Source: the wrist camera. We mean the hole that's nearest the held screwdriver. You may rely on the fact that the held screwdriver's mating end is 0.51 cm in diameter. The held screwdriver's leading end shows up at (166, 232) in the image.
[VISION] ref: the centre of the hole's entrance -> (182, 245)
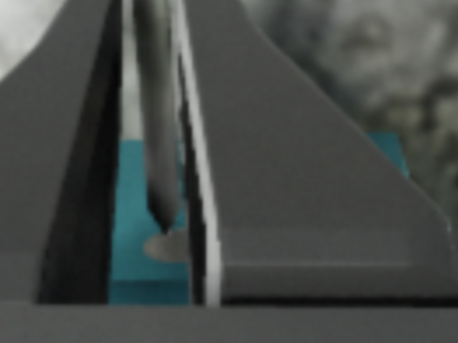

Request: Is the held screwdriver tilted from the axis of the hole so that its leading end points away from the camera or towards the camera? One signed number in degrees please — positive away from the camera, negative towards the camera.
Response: 15

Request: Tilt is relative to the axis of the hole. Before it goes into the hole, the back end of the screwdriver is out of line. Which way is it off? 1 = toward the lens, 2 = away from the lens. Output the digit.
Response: 1
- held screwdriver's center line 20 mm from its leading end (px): (158, 123)
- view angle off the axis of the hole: 65 degrees
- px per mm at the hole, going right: 6.6
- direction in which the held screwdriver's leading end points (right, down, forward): [0.07, 0.87, 0.50]
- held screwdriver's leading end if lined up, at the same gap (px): (181, 232)
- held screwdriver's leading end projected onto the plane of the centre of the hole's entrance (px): (167, 245)
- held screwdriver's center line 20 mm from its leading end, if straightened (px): (157, 107)
